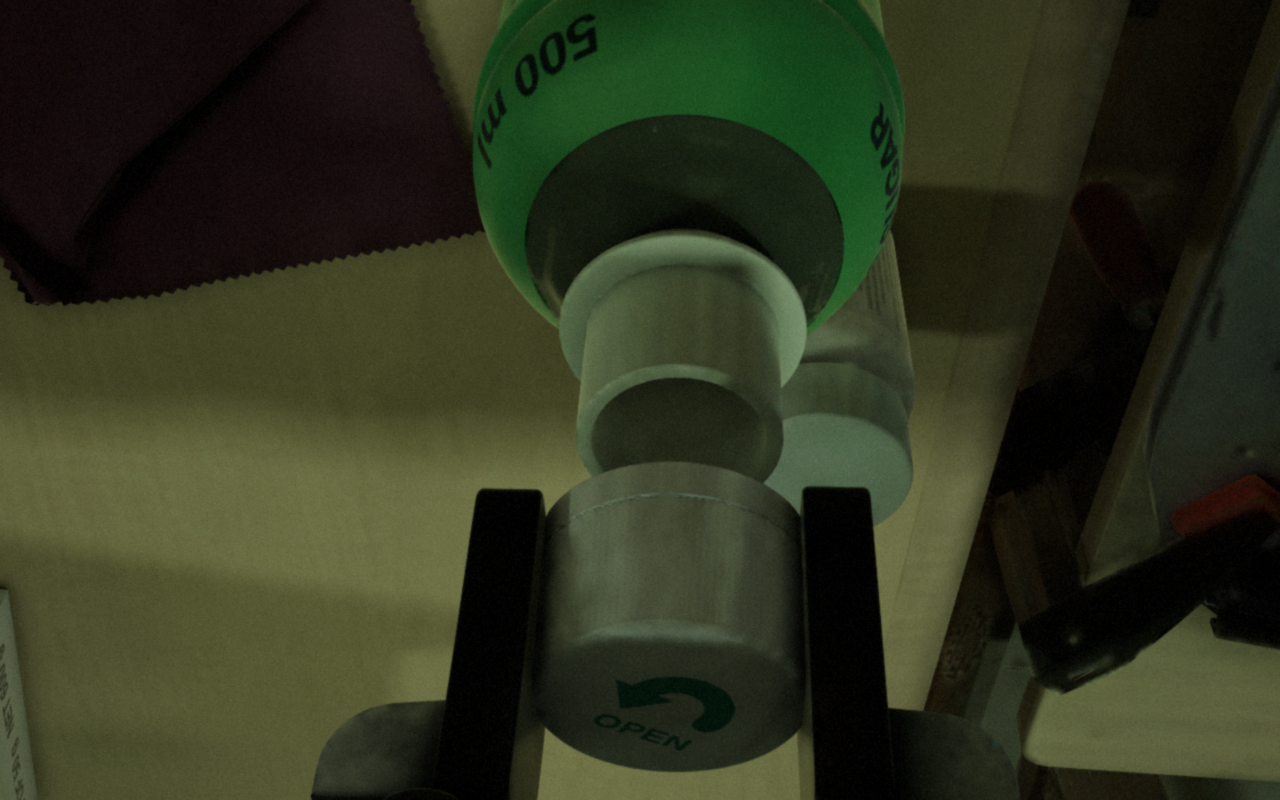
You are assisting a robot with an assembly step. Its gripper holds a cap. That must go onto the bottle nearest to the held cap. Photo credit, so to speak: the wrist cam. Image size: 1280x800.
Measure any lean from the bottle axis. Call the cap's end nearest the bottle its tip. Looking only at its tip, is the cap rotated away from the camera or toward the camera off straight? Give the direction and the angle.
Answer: Toward the camera, 4.2°

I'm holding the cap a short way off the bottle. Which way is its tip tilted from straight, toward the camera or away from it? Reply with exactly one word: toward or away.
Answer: toward

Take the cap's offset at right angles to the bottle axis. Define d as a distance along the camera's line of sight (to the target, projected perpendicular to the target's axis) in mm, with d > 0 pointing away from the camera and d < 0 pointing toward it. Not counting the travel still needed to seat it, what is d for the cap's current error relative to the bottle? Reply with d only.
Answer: 2
